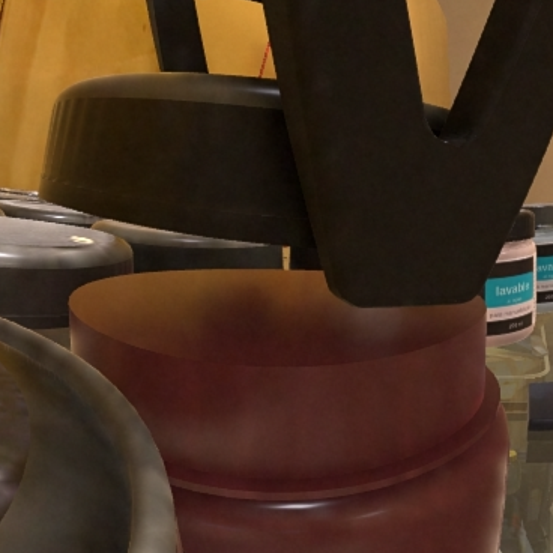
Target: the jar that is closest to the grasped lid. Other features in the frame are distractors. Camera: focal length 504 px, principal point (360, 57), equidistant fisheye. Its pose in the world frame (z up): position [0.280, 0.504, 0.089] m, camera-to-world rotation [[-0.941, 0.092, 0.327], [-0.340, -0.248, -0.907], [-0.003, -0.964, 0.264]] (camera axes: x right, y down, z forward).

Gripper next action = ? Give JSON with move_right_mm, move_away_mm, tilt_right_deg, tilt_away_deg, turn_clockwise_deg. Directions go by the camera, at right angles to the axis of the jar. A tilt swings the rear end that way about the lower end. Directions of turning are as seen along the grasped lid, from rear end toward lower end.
{"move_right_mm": 0.6, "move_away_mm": -0.8, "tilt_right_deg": -4, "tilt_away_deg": -1, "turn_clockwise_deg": 0}
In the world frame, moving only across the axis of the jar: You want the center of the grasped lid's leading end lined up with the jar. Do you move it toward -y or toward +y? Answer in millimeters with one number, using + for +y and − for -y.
0
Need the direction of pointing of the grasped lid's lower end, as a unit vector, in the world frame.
[0.05, 0.05, -1.00]
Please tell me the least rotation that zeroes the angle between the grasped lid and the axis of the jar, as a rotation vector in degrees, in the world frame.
[-3, 3, 0]
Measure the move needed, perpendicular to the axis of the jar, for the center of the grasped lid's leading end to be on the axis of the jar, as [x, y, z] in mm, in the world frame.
[-0.9, 0.4, 0.0]
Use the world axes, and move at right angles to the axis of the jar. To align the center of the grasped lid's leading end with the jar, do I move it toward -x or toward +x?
-x
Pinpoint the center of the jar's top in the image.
(277, 299)
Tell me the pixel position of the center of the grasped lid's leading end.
(273, 224)
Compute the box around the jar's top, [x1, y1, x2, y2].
[67, 269, 486, 367]
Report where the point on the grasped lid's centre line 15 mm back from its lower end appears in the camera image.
(281, 127)
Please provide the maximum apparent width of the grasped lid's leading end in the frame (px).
472 px
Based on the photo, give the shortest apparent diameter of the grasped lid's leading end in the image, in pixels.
32 px
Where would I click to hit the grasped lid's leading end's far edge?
(273, 217)
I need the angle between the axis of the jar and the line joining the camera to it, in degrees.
78 deg
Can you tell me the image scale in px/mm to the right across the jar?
6.7
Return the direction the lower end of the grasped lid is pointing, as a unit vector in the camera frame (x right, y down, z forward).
[-0.07, 0.95, -0.29]
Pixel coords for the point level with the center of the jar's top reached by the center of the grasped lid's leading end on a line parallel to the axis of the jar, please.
(273, 298)
